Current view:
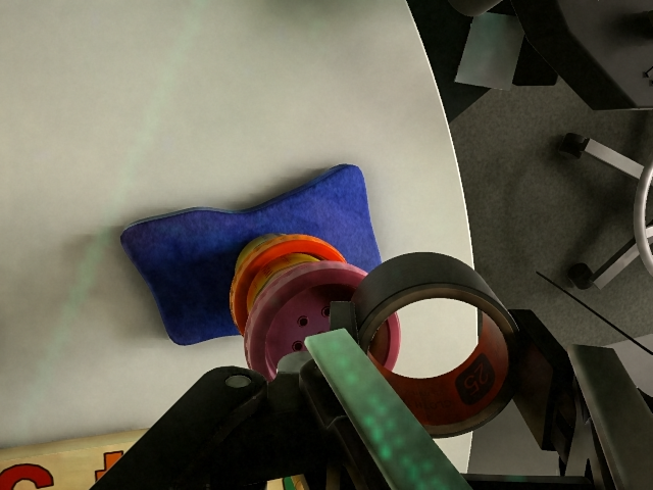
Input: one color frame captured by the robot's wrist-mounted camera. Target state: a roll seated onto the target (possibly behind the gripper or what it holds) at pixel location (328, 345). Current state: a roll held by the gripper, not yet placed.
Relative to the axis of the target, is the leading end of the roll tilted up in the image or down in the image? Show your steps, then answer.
Leading end at [421, 323]
20 mm back along its center line: [433, 353]
If it were straight, that would be at [452, 345]
The difference has a component of 6.8 px down in the image
At about 3.47 px/mm, that's 6.8 / 3.47 = 2.0 mm
Its tail end leans asin(2.0 / 20) = 6° that way, so its leading end points up in the image
Answer: Up
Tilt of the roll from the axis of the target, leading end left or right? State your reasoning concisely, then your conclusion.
Leading end at [421, 323]
20 mm back along its center line: [433, 353]
If it were straight, that would be at [452, 345]
The difference has a component of 17.0 px left
At about 3.36 px/mm, that's 17.0 / 3.36 = 5.1 mm
Its tail end leans asin(5.1 / 20) = 15° that way, so its leading end points right
Answer: Right
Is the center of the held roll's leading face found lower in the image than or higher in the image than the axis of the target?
Higher
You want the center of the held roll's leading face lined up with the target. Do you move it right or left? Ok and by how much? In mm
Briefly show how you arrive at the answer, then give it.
Leading end at [421, 323], target at [328, 345]
Gap along the axis ≈ 10.4 mm
Pushed straight on, it lands at [408, 313]
Its miss has a component of 79.8 px right
Scale that way ≈ 2.98 px/mm
Offset = 79.8 / 2.98 = 26.8 mm
Answer: Left, 26.8 mm
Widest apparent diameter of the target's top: 159 px
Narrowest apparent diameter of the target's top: 142 px
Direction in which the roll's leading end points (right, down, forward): [0.00, -0.28, 0.96]
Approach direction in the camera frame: [-0.26, -0.18, 0.95]
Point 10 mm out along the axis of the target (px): [337, 357]
